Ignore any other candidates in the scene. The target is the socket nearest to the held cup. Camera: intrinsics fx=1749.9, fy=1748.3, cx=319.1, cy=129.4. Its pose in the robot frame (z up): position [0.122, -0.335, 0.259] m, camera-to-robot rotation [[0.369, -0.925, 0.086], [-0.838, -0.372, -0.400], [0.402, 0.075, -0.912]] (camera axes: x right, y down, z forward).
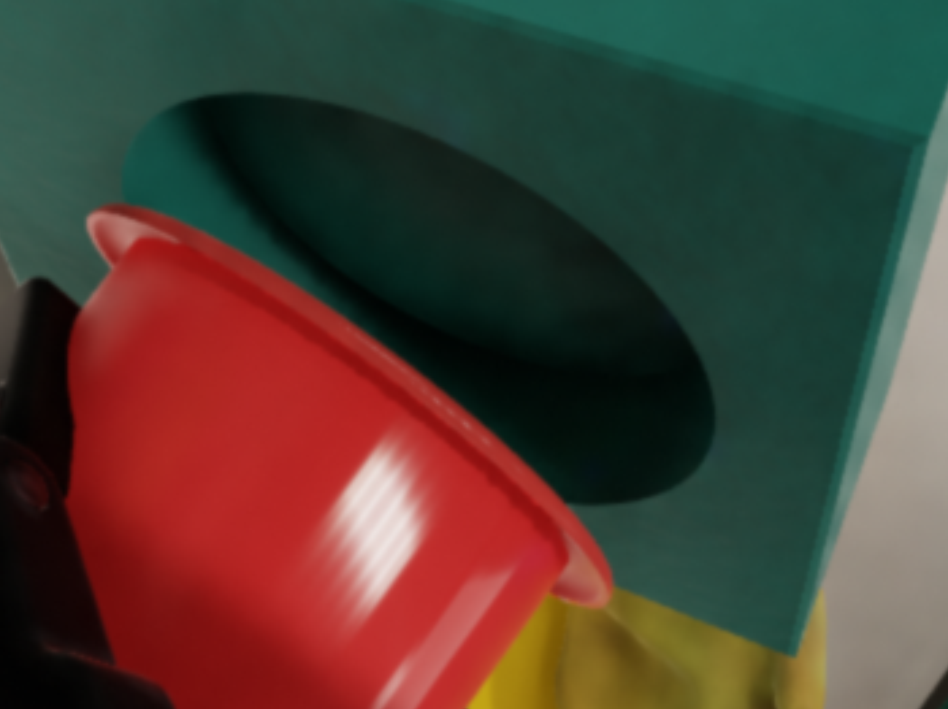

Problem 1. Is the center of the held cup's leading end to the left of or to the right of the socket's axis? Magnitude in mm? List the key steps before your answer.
Leading end at (352, 393), socket at (402, 317)
Gap along the axis ≈ 11.5 mm
Pushed straight in, it lands at (396, 313)
Its miss has a component of 7.3 px to the left
Scale that way ≈ 8.74 px/mm
Offset = 7.3 / 8.74 = 0.8 mm
Answer: left, 0.8 mm
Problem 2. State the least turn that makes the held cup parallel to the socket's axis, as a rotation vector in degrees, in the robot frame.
[5, 16, 0]
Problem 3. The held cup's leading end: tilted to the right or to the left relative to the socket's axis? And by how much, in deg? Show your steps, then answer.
Leading end at (352, 393)
30 mm back along its center line: (187, 618)
If it were straight, that would be at (224, 629)
The difference has a component of 38.6 px to the left
At about 9.58 px/mm, that's 38.6 / 9.58 = 4.0 mm
Its tail end leans asin(4.0 / 30) = 8° that way, so its leading end points to the right
Answer: right, 8°
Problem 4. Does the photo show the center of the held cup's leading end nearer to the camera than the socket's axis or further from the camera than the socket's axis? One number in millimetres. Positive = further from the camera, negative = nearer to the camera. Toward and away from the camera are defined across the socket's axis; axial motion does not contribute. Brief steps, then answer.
Leading end at (352, 393), socket at (402, 317)
Gap along the axis ≈ 11.5 mm
Pushed straight in, it lands at (396, 313)
Its miss has a component of 0.5 px nearer to the camera
Scale that way ≈ 4.0 px/mm
Offset = 0.5 / 4.0 = 0.1 mm
Answer: -0.1
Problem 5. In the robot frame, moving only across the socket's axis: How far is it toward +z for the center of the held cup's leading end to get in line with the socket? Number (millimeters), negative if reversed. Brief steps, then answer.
Move to the right ≈ 0.8 mm, along [-0.12, -0.87, 0.47]
Move further from the camera ≈ 0.1 mm, along [-0.45, -0.37, -0.81]
z: 0.8 × 0.47 + 0.1 × -0.81 = 0.3 mm
Answer: 0.3
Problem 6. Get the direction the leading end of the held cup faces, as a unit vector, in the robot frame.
[0.94, -0.32, -0.07]
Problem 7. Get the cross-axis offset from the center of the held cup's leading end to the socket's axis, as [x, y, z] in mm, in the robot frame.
[-0.2, -0.8, 0.3]
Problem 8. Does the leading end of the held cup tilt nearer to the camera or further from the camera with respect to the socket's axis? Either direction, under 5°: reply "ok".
nearer
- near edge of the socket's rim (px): (486, 163)
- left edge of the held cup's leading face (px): (105, 210)
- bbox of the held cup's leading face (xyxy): [105, 194, 620, 585]
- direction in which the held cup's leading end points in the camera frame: [0.59, -0.76, 0.27]
